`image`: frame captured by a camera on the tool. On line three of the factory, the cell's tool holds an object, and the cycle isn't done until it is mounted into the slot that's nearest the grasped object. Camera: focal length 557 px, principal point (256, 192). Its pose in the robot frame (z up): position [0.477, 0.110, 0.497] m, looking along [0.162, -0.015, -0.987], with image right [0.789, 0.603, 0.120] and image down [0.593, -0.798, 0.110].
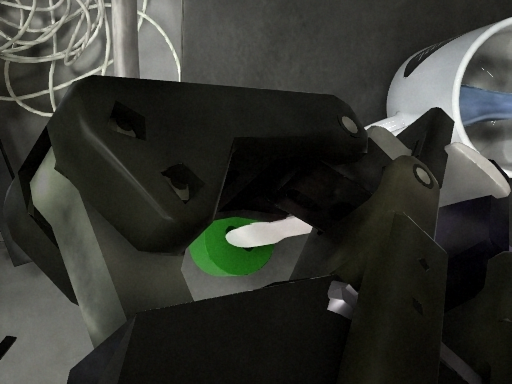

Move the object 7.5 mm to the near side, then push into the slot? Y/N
No. That move goes the wrong way. Move the object 7.5 mm to the far side. Then slide it straight in.
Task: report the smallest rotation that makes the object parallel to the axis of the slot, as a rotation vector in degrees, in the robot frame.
[0, 0, 0]
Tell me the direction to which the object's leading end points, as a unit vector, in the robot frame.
[0.00, -0.33, -0.94]
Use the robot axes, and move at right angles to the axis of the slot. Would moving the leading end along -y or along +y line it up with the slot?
+y
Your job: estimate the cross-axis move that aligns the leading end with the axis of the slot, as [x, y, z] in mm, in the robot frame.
[4.6, 5.6, -1.9]
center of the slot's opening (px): (240, 238)
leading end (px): (229, 241)
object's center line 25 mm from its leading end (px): (241, 238)
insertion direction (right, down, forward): [-0.31, 0.16, 0.94]
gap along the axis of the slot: 2.2 mm
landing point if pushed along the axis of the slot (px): (228, 241)
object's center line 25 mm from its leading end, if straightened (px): (241, 238)
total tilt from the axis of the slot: 0 deg
